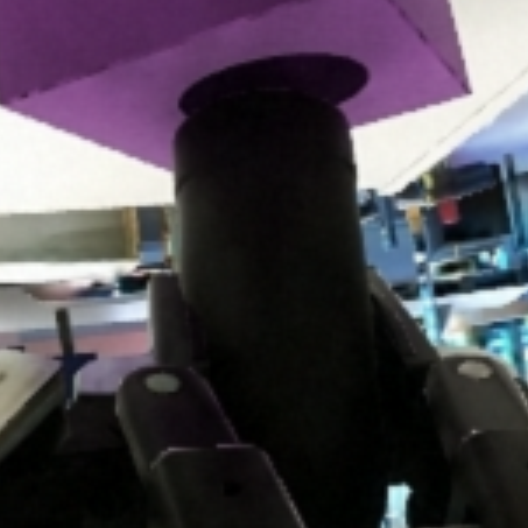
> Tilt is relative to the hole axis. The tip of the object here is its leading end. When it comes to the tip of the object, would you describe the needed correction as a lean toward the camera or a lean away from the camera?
Toward
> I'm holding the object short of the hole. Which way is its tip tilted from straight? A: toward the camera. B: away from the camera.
B
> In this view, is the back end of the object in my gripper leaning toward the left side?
Yes
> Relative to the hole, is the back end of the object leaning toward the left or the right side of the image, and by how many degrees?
Toward the left side, 2 degrees
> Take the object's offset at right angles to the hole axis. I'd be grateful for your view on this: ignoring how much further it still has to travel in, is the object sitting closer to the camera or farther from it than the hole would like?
farther
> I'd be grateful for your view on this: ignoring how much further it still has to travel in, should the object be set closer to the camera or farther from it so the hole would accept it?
closer
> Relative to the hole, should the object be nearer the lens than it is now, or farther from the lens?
Nearer
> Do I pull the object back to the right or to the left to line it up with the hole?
right
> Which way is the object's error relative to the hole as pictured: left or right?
Left
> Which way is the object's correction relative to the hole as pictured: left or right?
Right
